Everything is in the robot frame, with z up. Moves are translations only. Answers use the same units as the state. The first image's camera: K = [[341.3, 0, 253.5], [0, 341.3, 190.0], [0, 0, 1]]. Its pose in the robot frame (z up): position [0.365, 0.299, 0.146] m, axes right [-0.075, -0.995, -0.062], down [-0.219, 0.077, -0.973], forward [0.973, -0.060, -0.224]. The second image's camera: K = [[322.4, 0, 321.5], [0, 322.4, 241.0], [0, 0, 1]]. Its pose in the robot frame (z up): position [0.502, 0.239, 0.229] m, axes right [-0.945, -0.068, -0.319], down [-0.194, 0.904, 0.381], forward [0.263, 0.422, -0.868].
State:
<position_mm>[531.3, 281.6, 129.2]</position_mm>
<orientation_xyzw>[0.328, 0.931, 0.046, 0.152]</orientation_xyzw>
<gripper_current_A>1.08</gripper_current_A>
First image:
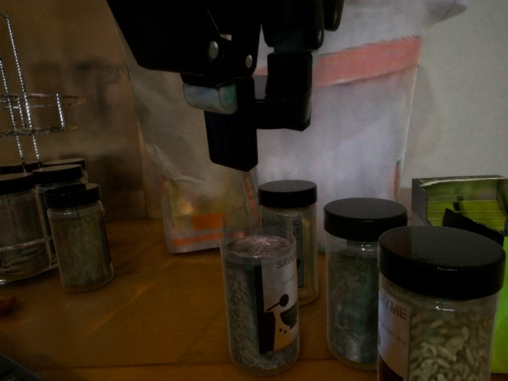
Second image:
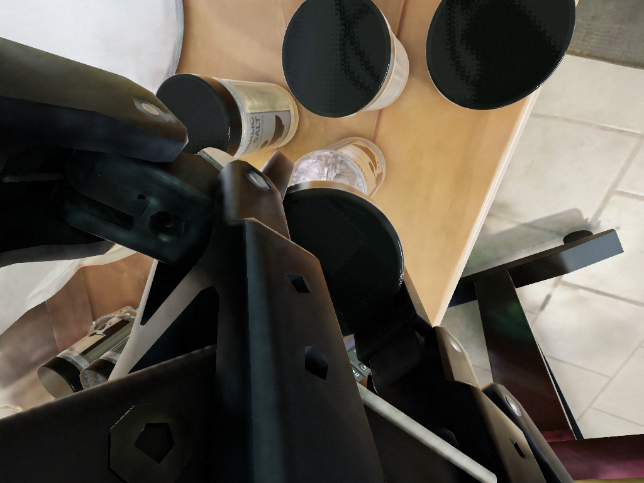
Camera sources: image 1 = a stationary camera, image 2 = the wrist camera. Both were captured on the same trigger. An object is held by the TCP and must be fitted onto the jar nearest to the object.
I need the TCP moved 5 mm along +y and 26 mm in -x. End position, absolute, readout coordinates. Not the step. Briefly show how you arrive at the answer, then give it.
Now at [531.3, 281.6, 129.2]
Move by [-26.0, 5.0, 0.0]
x: 531.3 - 26.0 = 505.3
y: 281.6 + 5.0 = 286.6
z: 129.2 + 0.0 = 129.2
So: [505.3, 286.6, 129.2]
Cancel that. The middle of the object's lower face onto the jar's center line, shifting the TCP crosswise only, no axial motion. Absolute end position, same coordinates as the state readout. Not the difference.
[554.2, 285.2, 129.2]
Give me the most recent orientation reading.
[0.328, 0.931, 0.046, 0.152]
